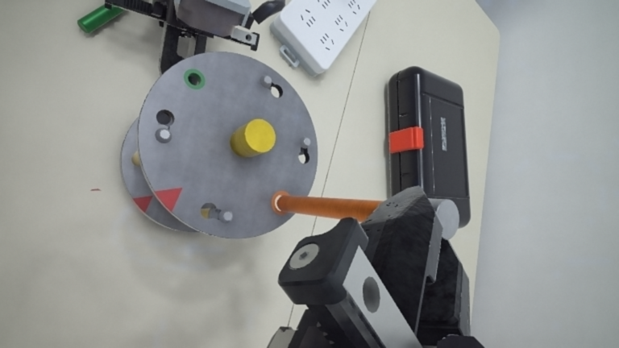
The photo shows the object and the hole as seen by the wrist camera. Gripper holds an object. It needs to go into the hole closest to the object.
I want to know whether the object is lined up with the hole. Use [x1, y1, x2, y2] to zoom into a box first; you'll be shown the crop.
[240, 170, 340, 270]
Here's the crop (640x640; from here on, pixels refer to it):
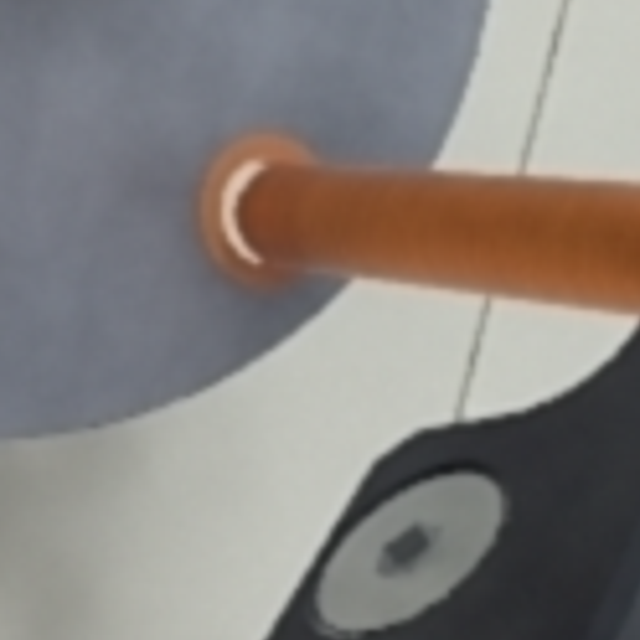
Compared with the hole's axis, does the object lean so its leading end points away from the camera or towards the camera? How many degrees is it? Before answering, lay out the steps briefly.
Leading end at [266, 212]
50 mm back along its center line: [518, 237]
If it were straight, that would be at [526, 195]
The difference has a component of 9.6 px towards the camera
At about 8.21 px/mm, that's 9.6 / 8.21 = 1.2 mm
Its tail end leans asin(1.2 / 50) = 1° that way, so its leading end points away from the camera
Final answer: away, 1°
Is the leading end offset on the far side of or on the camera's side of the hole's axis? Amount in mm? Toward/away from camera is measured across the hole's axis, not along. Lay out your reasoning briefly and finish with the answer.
Leading end at [266, 212], hole at [268, 210]
Gap along the axis ≈ 2.5 mm
Pushed straight in, it lands at [255, 213]
Its miss has a component of 13.3 px towards the camera
Scale that way ≈ 7.36 px/mm
Offset = 13.3 / 7.36 = 1.8 mm
Final answer: camera's side, 1.8 mm
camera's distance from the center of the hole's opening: 24.4 cm
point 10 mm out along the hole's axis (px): [313, 208]
